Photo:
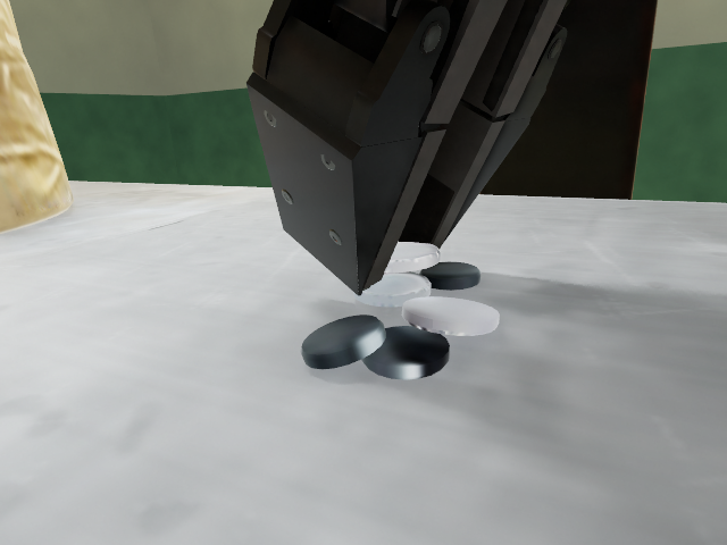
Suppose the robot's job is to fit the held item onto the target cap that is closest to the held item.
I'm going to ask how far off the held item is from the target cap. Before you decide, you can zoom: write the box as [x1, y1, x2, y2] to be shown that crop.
[320, 190, 480, 350]
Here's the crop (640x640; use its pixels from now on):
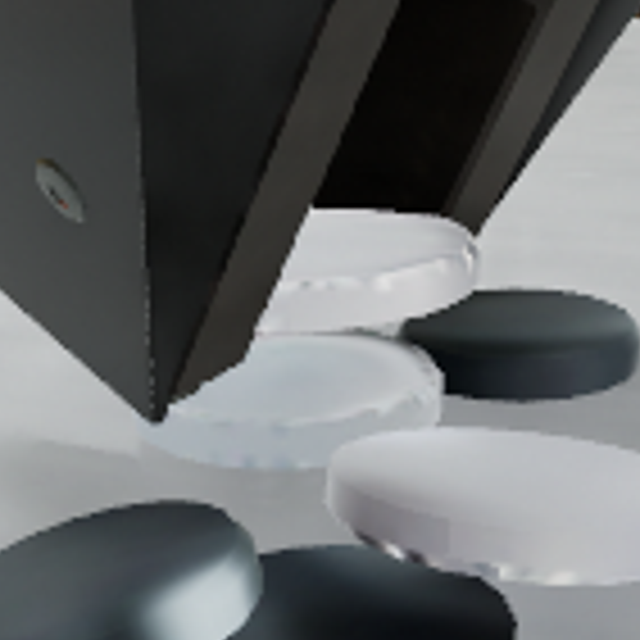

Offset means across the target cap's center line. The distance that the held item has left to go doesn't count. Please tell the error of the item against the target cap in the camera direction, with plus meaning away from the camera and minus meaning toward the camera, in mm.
-3 mm

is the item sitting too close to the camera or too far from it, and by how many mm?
too close to the camera, 3 mm

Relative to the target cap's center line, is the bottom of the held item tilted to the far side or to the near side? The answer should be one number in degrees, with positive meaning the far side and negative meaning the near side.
-3

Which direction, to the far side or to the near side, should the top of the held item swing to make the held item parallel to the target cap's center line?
near side

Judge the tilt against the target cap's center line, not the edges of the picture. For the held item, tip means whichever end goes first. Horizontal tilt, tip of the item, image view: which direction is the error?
Right

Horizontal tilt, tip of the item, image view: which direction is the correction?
Left

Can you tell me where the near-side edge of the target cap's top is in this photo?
(285, 425)

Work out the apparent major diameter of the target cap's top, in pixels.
313 px

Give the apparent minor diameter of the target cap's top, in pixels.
105 px

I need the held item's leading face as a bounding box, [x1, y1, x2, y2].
[152, 247, 480, 333]

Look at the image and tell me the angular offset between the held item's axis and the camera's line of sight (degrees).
75°

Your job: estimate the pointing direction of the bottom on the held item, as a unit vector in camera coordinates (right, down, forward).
[0.09, 0.96, 0.27]

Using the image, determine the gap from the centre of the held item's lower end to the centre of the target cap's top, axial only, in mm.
6 mm

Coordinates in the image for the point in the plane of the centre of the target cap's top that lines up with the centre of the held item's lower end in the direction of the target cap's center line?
(317, 383)
